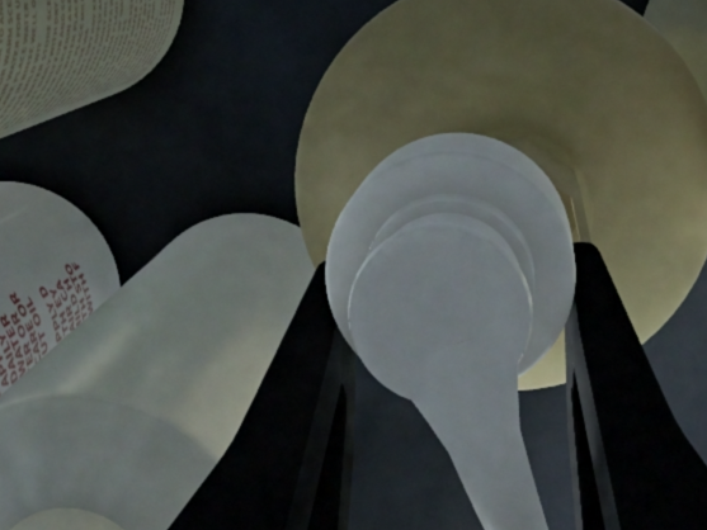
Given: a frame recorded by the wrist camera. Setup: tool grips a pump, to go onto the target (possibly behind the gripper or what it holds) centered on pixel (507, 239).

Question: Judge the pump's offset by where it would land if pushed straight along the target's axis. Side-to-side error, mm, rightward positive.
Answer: -6.5 mm
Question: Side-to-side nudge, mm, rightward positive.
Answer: 6.5 mm
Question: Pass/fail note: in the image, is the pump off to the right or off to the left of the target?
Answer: Off to the left
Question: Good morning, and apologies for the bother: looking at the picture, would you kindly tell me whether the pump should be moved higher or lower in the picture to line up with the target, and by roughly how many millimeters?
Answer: Lower, by 1.7 mm
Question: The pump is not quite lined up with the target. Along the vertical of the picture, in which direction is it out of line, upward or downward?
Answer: Upward
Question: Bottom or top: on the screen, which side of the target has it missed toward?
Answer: top
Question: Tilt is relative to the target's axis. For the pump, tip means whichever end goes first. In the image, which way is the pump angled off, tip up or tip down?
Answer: Tip down
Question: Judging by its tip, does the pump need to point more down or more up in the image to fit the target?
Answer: up
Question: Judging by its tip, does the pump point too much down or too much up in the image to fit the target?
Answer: down
